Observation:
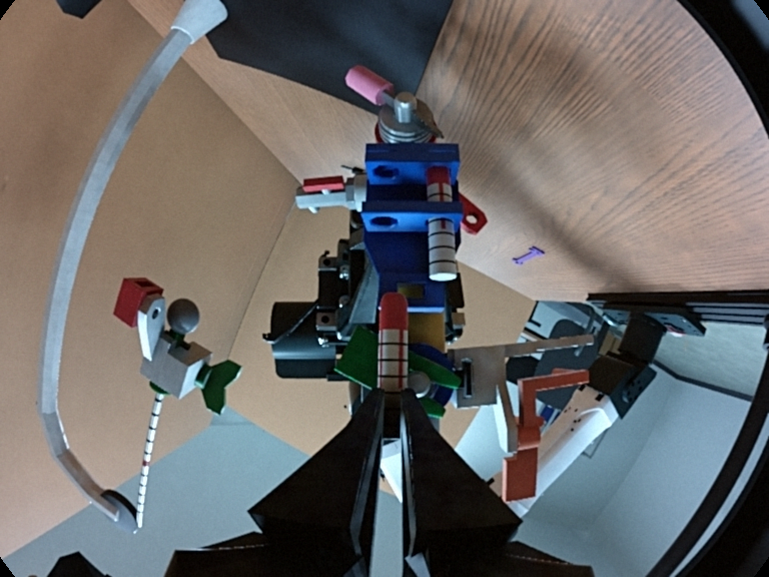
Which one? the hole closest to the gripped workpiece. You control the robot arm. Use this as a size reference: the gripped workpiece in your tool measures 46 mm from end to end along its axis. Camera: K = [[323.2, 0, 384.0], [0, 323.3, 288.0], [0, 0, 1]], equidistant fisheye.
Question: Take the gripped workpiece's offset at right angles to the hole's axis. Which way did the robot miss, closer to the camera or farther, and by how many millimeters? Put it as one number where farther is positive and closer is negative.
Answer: -4.5 mm
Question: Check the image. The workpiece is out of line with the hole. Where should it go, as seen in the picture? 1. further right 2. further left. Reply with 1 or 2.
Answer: 2
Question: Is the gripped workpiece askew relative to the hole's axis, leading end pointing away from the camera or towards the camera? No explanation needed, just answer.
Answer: away
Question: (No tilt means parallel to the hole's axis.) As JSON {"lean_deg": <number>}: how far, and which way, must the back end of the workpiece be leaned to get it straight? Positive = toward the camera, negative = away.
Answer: {"lean_deg": -4}
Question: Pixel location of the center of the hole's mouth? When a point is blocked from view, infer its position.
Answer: (384, 222)
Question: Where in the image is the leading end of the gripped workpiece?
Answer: (394, 294)
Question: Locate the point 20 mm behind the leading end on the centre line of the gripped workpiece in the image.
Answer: (393, 356)
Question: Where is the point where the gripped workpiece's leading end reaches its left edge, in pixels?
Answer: (382, 294)
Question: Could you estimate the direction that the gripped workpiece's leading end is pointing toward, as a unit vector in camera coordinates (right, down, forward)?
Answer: [0.02, -0.97, 0.26]
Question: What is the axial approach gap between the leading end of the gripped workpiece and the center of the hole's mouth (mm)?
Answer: 27.2 mm
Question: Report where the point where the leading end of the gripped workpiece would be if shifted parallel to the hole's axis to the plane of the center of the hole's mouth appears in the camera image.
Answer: (394, 217)
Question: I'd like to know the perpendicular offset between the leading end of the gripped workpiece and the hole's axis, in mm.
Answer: 5.8 mm
